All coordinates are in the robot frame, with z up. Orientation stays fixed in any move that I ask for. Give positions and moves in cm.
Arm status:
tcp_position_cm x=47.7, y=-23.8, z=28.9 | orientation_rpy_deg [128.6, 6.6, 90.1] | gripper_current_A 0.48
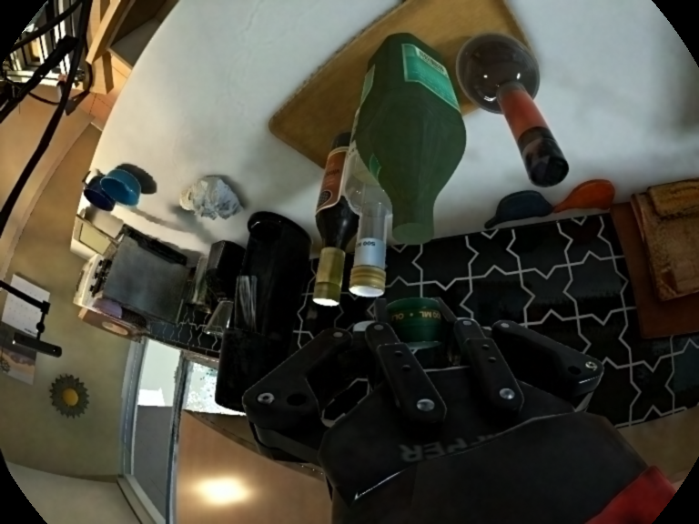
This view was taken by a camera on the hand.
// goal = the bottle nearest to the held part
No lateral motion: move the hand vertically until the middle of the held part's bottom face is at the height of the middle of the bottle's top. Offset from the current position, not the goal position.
x=0.0, y=0.0, z=-4.1
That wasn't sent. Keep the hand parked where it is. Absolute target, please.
x=47.7, y=-23.8, z=28.9
